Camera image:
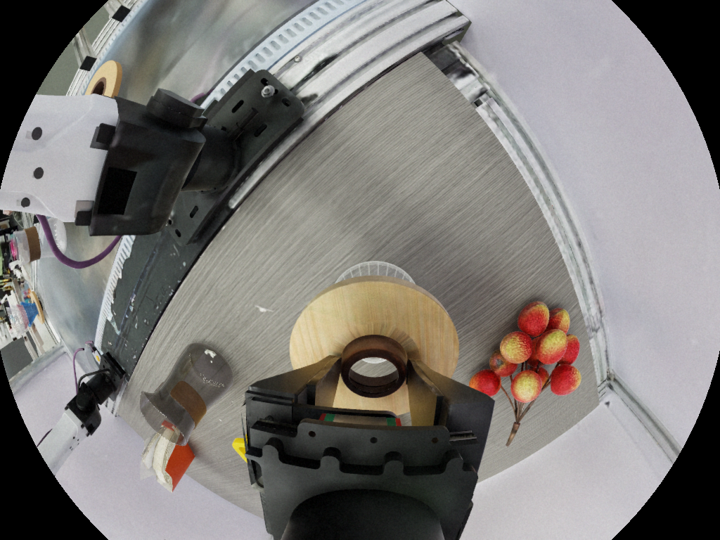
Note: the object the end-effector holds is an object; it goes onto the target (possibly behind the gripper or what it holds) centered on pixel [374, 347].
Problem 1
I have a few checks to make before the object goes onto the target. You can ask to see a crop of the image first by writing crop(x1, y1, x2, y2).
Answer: crop(230, 190, 500, 460)
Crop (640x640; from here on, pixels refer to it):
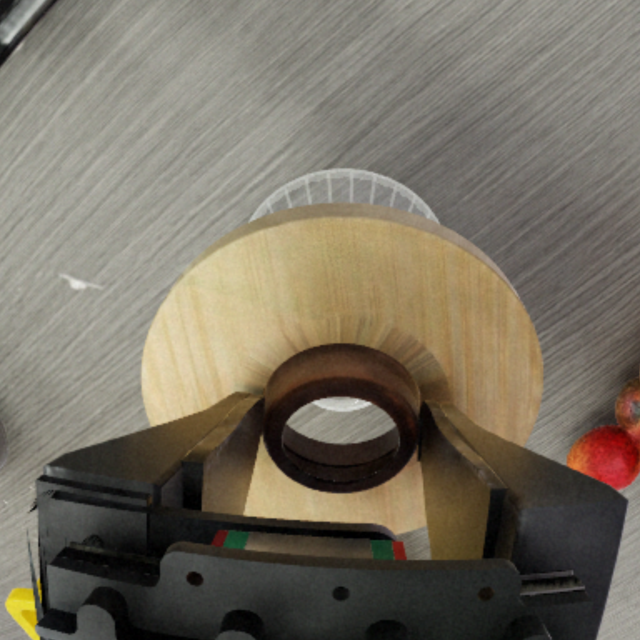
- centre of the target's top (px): (343, 373)
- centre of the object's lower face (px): (342, 386)
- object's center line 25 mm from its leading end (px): (340, 438)
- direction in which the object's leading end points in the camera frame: [0.06, -0.29, 0.96]
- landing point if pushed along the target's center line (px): (342, 363)

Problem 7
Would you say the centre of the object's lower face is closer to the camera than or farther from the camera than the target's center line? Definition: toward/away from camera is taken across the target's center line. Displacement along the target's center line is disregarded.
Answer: closer

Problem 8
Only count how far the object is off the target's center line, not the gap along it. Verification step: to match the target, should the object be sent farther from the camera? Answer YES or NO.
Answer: YES

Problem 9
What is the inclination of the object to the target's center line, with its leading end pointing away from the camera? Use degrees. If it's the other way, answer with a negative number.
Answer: 1
